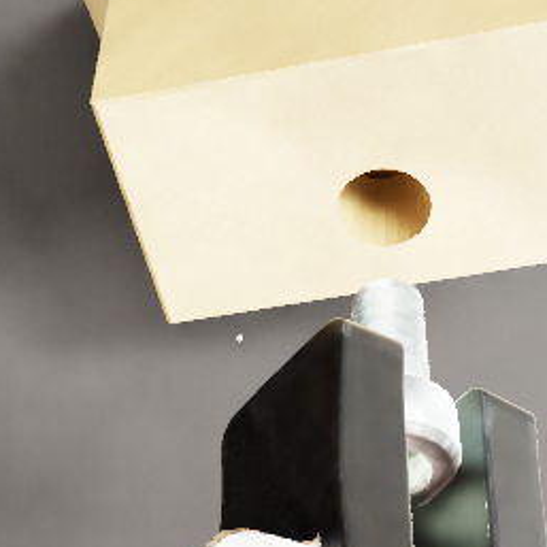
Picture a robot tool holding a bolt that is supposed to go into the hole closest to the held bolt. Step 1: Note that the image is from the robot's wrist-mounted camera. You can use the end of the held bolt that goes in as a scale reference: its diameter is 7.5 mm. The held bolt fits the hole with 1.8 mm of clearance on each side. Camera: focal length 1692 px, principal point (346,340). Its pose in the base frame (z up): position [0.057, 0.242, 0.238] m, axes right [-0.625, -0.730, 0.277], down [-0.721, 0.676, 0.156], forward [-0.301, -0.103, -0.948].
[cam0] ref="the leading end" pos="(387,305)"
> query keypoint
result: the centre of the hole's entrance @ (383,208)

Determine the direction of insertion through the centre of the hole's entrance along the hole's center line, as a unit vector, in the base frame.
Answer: [0.26, -0.51, -0.82]

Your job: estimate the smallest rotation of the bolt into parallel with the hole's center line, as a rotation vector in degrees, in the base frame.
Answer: [1, 1, -1]

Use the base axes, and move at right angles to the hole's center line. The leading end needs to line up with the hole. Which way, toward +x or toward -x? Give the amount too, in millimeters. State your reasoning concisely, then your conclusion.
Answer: Move to the right ≈ 0.2 mm, along [-0.58, -0.76, 0.29]
Move further from the camera ≈ 3.5 mm, along [-0.77, 0.40, -0.49]
x: 0.2 × -0.58 + 3.5 × -0.77 = -2.8 mm
Answer: -x, 2.8 mm

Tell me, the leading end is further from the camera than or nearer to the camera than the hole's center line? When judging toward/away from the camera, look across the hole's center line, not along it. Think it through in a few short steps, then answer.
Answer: Leading end at (387,305), hole at (383,208)
Gap along the axis ≈ 21.9 mm
Pushed straight in, it lands at (381,184)
Its miss has a component of 24.2 px nearer to the camera
Scale that way ≈ 6.97 px/mm
Offset = 24.2 / 6.97 = 3.5 mm
Answer: Nearer

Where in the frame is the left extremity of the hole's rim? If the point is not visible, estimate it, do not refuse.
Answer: (335,210)

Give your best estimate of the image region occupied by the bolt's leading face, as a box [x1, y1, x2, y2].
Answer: [351, 278, 423, 332]

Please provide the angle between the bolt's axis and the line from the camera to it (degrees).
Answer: 42 deg

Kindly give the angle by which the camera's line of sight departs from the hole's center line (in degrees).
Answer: 37 deg

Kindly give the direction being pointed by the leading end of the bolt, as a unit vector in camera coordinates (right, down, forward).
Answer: [-0.03, -0.68, 0.74]
